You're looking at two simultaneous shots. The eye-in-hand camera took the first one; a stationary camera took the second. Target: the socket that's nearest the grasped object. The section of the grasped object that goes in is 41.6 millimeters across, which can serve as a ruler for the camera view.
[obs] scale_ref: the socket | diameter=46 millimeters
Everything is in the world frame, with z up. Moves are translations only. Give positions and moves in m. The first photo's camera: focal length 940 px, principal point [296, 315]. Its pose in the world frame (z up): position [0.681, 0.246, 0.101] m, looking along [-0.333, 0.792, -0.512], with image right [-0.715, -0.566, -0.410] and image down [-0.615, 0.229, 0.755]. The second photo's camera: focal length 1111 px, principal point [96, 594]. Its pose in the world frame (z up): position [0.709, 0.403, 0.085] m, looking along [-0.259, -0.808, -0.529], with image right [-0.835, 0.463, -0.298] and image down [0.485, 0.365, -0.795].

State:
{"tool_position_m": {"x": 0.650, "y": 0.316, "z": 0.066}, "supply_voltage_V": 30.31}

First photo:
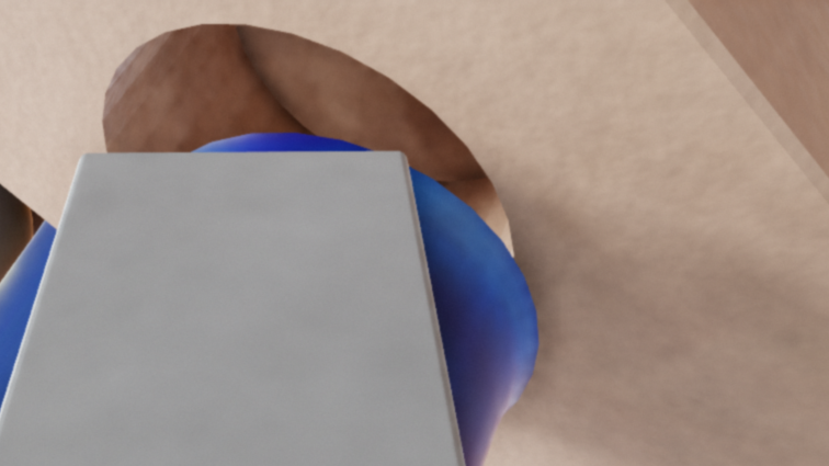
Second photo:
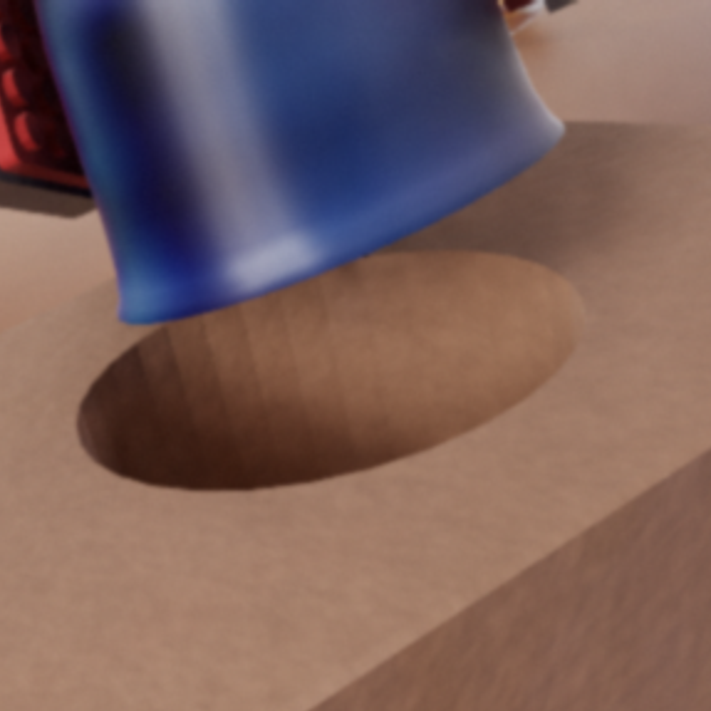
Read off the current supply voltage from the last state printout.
30.31 V
